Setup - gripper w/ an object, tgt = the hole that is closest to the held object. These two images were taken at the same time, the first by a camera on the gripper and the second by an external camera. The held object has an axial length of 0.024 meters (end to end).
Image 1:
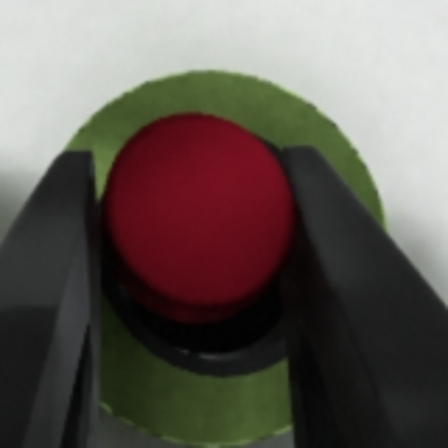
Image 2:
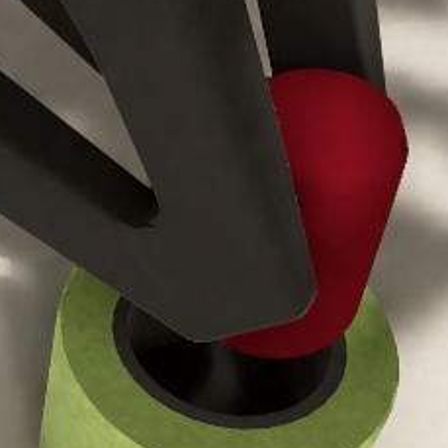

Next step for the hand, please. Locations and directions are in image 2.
Tilt the object's rear end 2 degrees to the right and 2 degrees away from the viewer, pivoting on its leading end. Shift the object 2.5 mm to the left and 2.1 mm toward the viewer. Then push it straight in.
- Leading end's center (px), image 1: (189, 225)
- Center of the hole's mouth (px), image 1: (212, 248)
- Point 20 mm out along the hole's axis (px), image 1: (230, 237)
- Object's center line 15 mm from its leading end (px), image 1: (208, 218)
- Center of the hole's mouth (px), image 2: (229, 331)
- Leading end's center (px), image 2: (268, 292)
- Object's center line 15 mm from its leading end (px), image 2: (296, 191)
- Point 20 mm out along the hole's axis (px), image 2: (272, 198)
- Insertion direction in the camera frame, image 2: [-0.10, 0.67, 0.74]
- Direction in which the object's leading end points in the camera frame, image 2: [-0.05, 0.65, 0.76]
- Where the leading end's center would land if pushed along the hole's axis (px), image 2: (257, 325)
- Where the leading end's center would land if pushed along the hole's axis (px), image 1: (186, 228)
